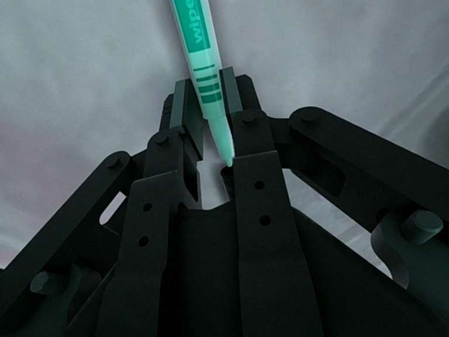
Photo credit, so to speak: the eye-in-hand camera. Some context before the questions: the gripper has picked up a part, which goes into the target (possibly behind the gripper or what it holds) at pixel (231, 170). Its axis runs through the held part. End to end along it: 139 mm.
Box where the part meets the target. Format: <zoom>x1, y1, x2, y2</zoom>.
<zoom>190, 110, 290, 210</zoom>
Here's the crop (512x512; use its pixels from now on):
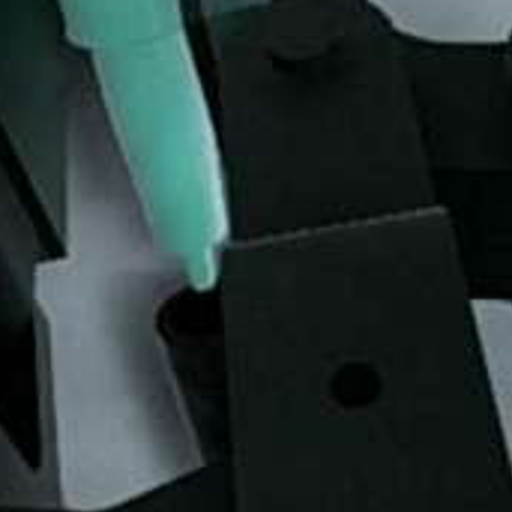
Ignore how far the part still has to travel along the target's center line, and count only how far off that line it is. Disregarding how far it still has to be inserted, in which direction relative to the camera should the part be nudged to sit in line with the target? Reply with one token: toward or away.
away
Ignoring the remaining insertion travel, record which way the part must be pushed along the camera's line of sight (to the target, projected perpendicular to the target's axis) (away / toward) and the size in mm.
Away, 2.1 mm
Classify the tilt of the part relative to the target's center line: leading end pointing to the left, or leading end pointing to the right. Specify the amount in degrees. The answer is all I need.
0 degrees
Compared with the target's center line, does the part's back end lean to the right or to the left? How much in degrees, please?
0 degrees
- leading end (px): (204,286)
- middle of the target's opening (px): (212,309)
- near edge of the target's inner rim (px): (219,335)
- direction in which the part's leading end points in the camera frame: [0.21, 0.81, 0.55]
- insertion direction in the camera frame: [0.22, 0.81, 0.54]
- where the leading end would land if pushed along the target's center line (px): (212,318)
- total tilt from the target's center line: 1 degree
